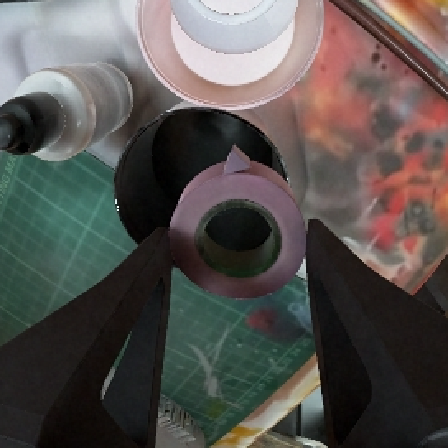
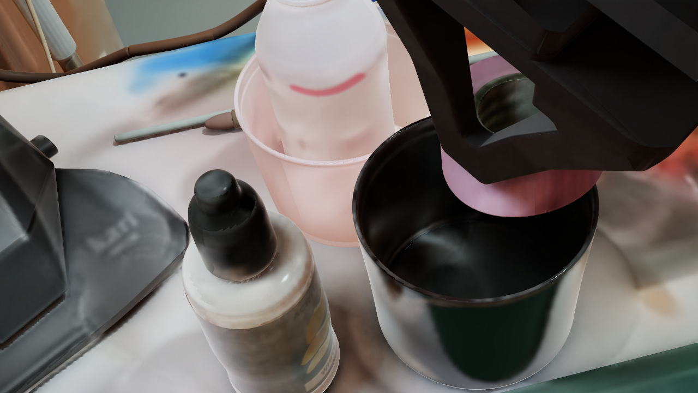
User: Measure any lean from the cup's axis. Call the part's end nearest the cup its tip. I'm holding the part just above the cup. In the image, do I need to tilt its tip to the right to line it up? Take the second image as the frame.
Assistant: No

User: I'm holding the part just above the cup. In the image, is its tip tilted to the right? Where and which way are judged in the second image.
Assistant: Yes

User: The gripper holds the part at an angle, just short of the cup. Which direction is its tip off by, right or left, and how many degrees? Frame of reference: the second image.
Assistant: Right, 5 degrees

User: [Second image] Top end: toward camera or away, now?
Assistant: away

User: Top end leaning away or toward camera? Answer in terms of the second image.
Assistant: away

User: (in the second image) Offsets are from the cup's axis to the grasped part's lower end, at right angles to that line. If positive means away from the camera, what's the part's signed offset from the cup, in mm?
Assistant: +7.6 mm

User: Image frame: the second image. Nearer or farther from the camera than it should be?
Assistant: farther

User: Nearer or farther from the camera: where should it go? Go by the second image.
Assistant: nearer

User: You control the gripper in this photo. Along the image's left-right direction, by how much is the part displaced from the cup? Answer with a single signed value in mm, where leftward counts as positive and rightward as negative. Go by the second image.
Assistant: -12.3 mm

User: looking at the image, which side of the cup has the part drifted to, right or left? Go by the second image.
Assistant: right
